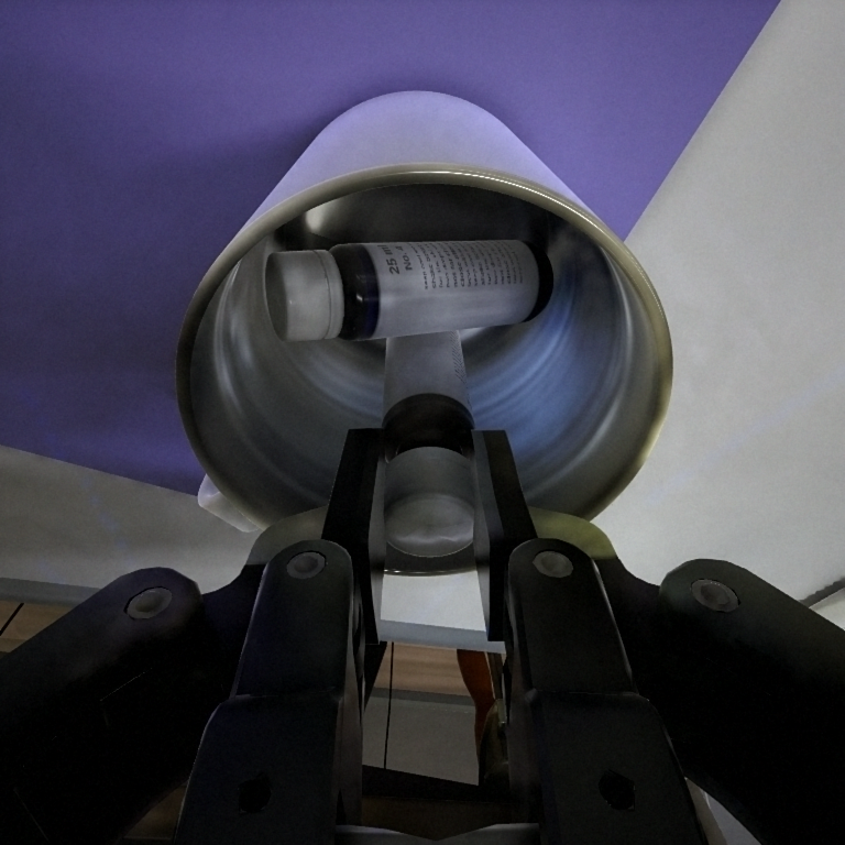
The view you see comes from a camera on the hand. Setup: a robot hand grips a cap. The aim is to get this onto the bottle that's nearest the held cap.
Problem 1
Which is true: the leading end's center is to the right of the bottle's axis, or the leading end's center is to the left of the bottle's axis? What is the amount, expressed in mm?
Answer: Left, 0.2 mm
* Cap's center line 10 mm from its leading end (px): (430, 515)
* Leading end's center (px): (429, 480)
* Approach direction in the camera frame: [-0.02, -0.60, 0.80]
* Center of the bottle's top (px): (429, 469)
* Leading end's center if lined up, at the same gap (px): (430, 485)
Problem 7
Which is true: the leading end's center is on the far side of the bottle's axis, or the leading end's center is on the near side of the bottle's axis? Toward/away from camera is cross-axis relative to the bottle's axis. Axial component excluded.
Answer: Near side
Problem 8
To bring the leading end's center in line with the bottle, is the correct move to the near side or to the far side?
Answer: Far side
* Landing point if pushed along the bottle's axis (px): (428, 464)
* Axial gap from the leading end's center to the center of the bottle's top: 5.5 mm
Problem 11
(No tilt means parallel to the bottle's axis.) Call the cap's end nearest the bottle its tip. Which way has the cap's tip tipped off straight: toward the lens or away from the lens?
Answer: Toward the lens, by 3°.
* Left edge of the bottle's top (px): (395, 470)
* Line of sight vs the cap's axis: 47 degrees
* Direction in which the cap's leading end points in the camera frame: [0.00, -0.65, 0.76]
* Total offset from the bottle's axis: 1.6 mm
